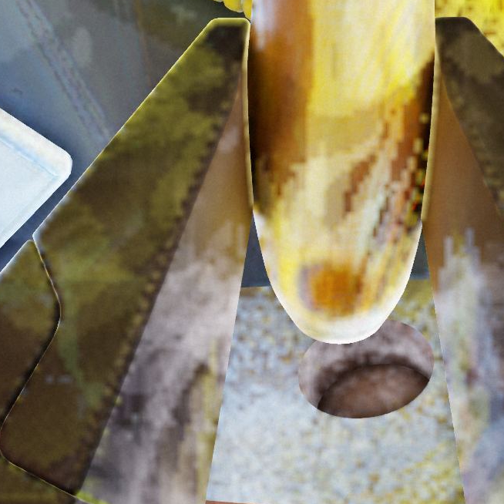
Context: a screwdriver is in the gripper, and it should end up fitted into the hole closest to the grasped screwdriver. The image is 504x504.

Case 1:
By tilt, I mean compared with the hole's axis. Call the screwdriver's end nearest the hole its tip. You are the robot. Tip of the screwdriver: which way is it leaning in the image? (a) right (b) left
b
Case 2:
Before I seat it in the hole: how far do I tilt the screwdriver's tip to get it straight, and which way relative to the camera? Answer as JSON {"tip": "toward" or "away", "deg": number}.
{"tip": "toward", "deg": 3}
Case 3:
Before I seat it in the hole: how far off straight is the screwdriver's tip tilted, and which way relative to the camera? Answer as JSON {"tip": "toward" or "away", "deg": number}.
{"tip": "away", "deg": 3}
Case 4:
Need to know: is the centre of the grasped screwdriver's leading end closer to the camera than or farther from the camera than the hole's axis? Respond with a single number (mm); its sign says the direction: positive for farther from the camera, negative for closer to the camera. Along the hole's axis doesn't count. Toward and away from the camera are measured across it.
-4.9
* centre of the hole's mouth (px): [364, 364]
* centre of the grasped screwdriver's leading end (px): [340, 318]
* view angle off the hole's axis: 42°
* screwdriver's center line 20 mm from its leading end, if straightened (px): [307, 206]
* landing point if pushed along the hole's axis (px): [361, 389]
